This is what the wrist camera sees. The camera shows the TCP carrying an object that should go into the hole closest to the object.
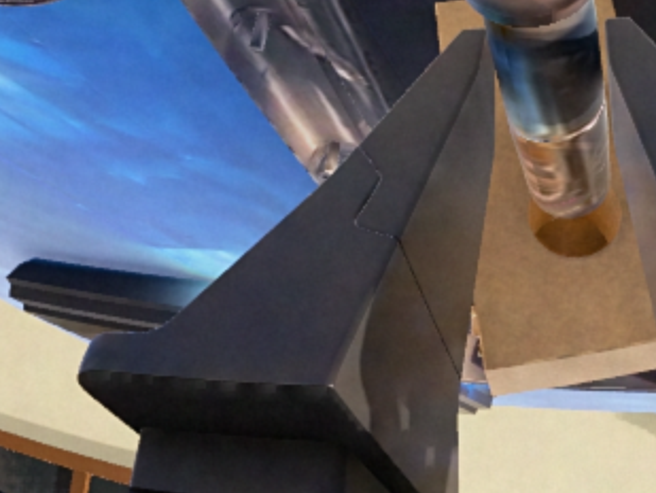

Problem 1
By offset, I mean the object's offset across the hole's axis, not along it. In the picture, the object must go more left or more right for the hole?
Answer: More right
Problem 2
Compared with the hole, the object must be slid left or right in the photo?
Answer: Right
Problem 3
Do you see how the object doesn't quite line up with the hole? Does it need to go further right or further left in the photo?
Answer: It needs to go further right.
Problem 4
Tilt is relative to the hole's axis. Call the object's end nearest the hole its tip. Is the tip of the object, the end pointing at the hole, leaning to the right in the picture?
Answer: Yes
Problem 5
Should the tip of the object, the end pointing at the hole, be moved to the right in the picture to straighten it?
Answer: No
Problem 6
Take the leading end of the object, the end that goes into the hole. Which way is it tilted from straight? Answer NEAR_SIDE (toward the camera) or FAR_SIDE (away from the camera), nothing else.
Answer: FAR_SIDE
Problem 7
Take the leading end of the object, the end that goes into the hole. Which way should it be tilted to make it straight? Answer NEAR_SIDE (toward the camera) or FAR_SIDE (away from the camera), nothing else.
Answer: NEAR_SIDE
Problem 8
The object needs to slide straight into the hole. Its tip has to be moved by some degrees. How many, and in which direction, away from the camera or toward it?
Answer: 2 degrees, toward the camera.
